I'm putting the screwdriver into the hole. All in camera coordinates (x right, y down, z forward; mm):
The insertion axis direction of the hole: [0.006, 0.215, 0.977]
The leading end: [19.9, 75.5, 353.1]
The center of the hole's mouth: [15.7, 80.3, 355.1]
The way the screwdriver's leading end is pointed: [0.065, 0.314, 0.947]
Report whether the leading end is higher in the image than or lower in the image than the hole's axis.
Higher
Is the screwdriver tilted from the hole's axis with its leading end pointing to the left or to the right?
Right
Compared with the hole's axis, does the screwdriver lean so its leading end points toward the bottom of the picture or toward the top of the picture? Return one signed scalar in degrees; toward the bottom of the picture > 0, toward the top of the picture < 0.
6
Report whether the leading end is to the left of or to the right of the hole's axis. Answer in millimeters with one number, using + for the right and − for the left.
4
